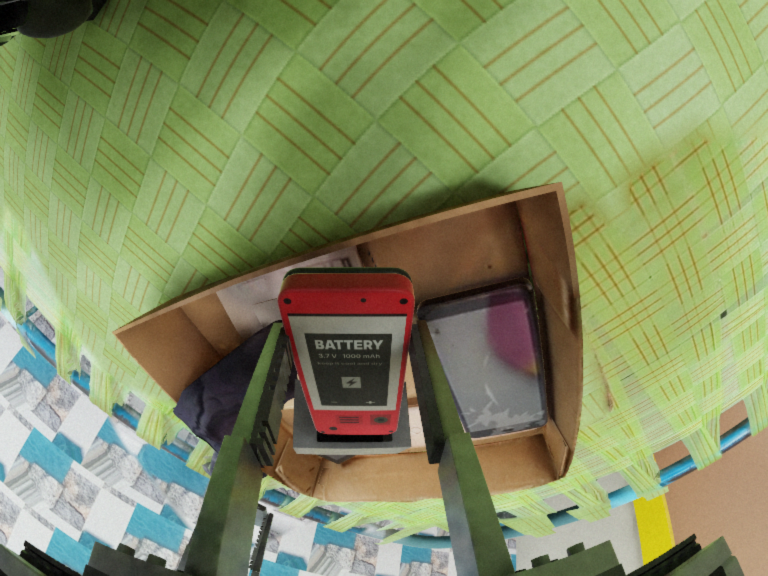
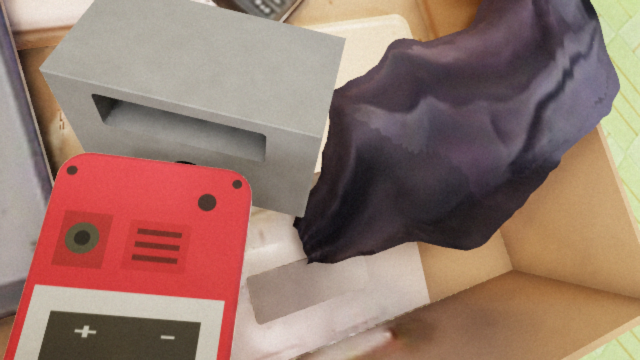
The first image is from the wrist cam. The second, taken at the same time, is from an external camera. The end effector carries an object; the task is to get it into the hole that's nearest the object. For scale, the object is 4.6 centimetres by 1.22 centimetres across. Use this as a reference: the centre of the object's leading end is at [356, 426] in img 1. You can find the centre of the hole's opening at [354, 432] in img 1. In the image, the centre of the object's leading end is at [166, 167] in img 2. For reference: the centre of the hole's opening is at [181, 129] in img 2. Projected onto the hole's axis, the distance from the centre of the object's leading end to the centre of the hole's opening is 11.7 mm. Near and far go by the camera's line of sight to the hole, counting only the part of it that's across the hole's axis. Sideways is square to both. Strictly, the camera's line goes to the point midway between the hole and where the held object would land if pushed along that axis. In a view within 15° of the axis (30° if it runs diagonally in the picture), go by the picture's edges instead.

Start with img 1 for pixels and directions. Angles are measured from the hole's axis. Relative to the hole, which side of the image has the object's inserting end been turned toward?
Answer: Right
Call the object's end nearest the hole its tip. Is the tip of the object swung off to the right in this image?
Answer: Yes.
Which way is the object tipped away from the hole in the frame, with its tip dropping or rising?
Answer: dropping
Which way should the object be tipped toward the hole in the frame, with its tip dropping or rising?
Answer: rising
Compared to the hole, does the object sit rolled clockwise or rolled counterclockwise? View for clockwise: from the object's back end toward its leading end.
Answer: Clockwise
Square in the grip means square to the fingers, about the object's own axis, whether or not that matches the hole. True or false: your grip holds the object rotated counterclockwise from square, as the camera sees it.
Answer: False
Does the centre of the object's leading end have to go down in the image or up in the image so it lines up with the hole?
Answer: Down
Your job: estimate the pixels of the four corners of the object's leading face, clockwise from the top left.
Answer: [323, 416], [391, 416], [391, 435], [321, 434]
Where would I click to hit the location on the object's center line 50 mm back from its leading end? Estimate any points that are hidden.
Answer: [352, 381]
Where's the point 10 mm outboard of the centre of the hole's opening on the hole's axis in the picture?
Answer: [356, 429]
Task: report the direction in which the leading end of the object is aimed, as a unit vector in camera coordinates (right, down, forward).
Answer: [-0.03, 0.75, 0.66]
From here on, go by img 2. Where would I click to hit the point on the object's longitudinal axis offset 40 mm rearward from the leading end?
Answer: [132, 330]
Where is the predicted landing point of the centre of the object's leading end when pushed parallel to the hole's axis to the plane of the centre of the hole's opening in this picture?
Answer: [182, 133]
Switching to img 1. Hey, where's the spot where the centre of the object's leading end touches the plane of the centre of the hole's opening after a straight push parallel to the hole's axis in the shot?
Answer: [354, 429]
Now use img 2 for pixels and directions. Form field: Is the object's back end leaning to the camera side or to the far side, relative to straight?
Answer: The back end leans 11° to the far side.
